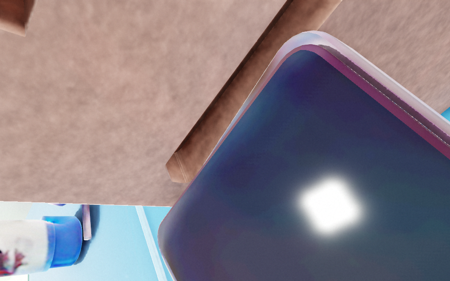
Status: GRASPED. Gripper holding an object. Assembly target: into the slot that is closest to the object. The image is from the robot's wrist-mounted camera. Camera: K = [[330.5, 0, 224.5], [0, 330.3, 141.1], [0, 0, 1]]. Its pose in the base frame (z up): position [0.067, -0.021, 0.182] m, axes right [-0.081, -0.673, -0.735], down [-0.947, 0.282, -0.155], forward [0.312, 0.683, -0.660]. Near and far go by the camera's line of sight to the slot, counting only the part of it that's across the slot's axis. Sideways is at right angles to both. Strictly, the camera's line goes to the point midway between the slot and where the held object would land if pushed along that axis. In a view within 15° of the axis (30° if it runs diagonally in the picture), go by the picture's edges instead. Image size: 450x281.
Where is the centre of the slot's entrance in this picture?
(244, 90)
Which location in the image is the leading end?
(215, 149)
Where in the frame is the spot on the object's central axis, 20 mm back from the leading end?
(258, 207)
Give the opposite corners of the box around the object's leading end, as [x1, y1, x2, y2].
[158, 39, 290, 228]
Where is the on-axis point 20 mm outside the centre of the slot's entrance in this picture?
(276, 140)
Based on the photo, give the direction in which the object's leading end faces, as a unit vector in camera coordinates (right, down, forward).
[-0.53, -0.68, 0.51]
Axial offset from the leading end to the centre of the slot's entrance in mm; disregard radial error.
12.8 mm
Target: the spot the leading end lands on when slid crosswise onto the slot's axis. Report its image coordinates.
(264, 120)
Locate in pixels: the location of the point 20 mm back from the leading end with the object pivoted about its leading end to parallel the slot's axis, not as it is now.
(246, 211)
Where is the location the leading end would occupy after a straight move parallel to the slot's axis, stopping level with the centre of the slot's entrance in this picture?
(199, 117)
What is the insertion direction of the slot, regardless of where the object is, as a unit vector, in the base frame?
[0.89, 0.45, 0.00]
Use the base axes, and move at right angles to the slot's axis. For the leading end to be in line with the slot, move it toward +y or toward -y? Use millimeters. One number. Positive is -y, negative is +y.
11.6
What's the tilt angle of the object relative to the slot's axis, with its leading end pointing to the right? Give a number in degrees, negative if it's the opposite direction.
-8
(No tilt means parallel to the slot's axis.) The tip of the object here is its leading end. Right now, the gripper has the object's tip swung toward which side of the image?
Left
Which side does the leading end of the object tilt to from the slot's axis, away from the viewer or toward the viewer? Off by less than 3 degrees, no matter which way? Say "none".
toward
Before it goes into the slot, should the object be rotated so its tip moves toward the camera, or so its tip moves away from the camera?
It should be rotated so its tip moves away from the camera.
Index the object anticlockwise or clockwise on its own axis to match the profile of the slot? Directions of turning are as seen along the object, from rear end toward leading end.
clockwise
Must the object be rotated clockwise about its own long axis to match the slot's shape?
yes
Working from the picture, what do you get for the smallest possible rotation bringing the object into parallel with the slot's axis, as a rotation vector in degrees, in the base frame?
[-4, 8, -4]
